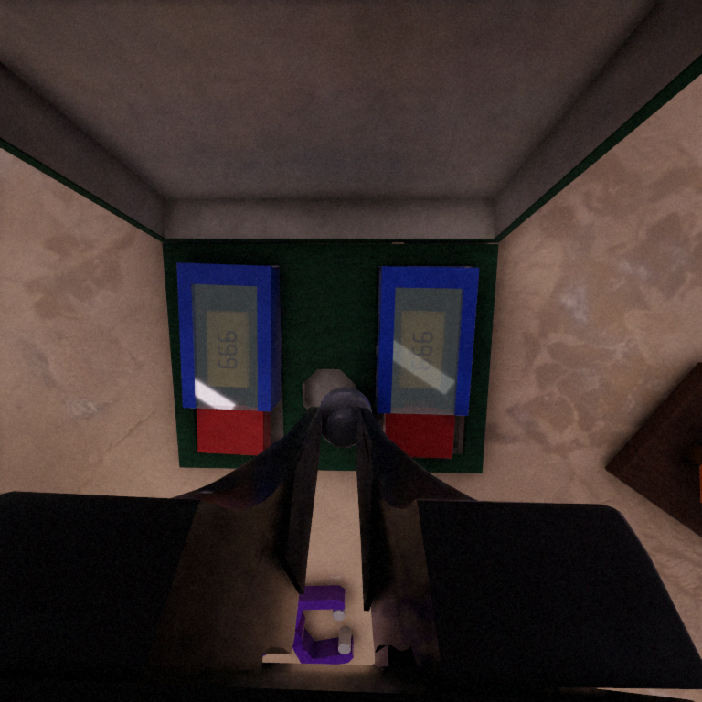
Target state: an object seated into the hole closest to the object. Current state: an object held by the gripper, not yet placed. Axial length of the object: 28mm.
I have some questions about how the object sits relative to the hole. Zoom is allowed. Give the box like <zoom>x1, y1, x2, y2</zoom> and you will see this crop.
<zoom>300, 330, 460, 490</zoom>
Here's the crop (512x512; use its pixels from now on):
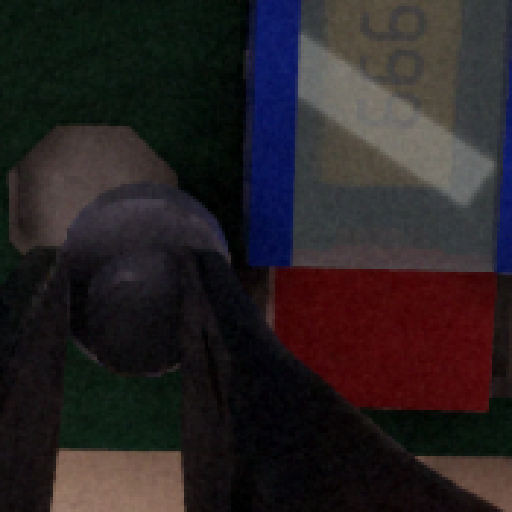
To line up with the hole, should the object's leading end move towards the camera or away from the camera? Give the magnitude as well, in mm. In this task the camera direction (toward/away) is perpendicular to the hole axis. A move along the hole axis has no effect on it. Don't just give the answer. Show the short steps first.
Leading end at (145, 263), hole at (92, 209)
Gap along the axis ≈ 18.1 mm
Pushed straight in, it lands at (150, 228)
Its miss has a component of 4.9 px away from the camera
Scale that way ≈ 5.66 px/mm
Offset = 4.9 / 5.66 = 0.9 mm
=> 0.9 mm towards
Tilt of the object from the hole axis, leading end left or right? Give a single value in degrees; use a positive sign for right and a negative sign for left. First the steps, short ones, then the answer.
Leading end at (145, 263)
20 mm back along its center line: (140, 306)
If it were straight, that would be at (138, 313)
The difference has a component of 0.6 px right
At about 7.4 px/mm, that's 0.6 / 7.4 = 0.1 mm
Its rear end leans asin(0.1 / 20) = 0° that way
=> 0
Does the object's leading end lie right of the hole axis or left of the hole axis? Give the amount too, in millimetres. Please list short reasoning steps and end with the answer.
Leading end at (145, 263), hole at (92, 209)
Gap along the axis ≈ 18.1 mm
Pushed straight in, it lands at (150, 228)
Its miss has a component of 60.8 px right
Scale that way ≈ 5.86 px/mm
Offset = 60.8 / 5.86 = 10.4 mm
=> 10.4 mm right
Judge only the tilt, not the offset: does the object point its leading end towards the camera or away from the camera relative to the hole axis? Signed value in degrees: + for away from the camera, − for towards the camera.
3
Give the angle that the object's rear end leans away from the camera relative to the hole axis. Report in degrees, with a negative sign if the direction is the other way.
-3
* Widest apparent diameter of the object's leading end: 169 px
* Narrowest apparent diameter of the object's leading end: 164 px
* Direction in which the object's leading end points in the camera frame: [0.01, -0.10, 0.99]
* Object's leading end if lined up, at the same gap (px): (80, 243)
